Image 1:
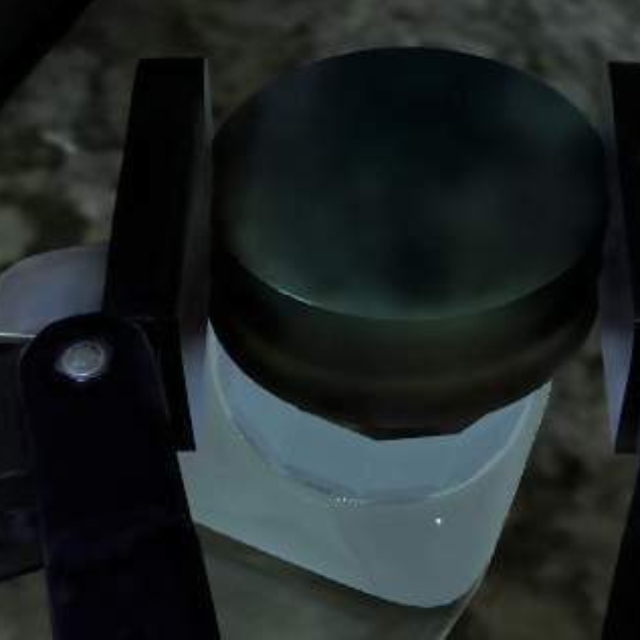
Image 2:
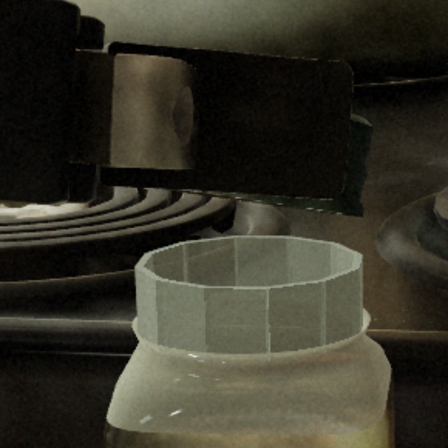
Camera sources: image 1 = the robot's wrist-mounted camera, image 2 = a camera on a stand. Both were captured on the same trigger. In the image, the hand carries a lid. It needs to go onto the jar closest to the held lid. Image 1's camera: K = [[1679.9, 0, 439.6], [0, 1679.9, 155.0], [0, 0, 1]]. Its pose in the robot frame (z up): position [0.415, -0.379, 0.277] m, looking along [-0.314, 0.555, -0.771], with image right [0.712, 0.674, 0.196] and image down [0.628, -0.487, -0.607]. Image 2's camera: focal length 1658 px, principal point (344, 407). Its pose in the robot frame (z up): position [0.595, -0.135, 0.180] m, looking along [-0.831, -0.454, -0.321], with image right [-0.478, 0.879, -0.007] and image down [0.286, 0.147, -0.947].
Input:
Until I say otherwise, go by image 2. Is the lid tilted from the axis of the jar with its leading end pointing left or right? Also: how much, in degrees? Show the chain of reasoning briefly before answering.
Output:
Leading end at (230, 199)
10 mm back along its center line: (239, 139)
If it were straight, that would be at (229, 140)
The difference has a component of 10.0 px right
At about 5.99 px/mm, that's 10.0 / 5.99 = 1.7 mm
Its top leans asin(1.7 / 10) = 10° that way, so its leading end points left
So: left, 10 degrees
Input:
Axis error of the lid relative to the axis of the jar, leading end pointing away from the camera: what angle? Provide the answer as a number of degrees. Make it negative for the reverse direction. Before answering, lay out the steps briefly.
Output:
If it were straight, the lid would be seen about 79° from end-on
It's seen about 90° from end-on
Its top leans 90 - 79 = 11° away from the camera, so its leading end points toward the camera
So: -11
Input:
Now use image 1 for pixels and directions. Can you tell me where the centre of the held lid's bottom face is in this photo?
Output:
(403, 274)
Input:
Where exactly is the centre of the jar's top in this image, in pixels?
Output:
(389, 304)
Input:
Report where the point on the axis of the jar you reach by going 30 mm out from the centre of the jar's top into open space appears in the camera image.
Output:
(439, 148)
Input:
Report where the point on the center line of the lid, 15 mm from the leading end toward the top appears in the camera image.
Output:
(405, 172)
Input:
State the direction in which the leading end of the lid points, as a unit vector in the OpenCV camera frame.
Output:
[-0.02, 0.76, 0.64]
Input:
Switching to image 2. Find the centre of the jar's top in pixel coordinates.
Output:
(250, 260)
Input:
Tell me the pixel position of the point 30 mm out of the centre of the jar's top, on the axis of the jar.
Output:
(245, 84)
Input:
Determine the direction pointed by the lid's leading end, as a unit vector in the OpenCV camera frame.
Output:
[-0.15, 0.98, 0.11]
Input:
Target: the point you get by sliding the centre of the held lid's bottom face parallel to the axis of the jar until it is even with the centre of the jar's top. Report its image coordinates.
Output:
(232, 261)
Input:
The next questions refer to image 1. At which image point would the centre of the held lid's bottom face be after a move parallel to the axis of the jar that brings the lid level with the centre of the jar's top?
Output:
(387, 325)
